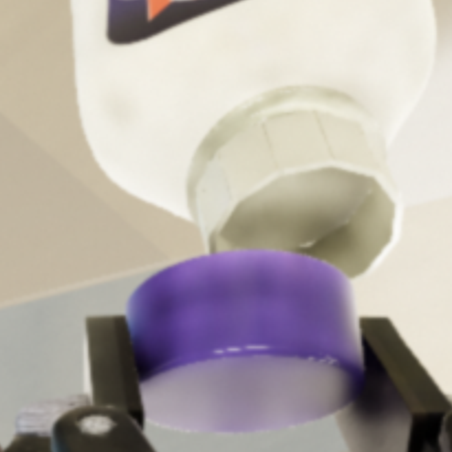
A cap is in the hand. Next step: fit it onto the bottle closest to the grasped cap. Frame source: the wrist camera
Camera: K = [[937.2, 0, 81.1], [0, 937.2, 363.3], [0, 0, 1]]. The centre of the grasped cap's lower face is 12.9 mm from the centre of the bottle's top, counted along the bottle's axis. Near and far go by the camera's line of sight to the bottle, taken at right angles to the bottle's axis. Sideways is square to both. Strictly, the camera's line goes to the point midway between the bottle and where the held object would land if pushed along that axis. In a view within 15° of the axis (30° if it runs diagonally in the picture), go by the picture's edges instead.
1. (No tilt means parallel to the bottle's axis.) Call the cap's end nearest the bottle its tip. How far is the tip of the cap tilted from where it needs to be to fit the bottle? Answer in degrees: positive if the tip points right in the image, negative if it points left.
+10°
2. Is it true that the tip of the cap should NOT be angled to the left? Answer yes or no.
no
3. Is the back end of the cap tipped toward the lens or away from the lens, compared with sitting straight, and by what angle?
Away from the lens, 15°
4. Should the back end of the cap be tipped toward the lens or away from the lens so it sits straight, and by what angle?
Toward the lens, 15°
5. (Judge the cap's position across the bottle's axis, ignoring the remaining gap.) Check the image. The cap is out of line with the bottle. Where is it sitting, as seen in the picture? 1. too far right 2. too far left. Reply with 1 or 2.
2
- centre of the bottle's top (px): (305, 239)
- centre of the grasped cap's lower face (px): (236, 304)
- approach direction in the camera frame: [-0.08, -0.77, 0.63]
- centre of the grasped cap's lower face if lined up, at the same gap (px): (322, 290)
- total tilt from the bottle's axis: 18°
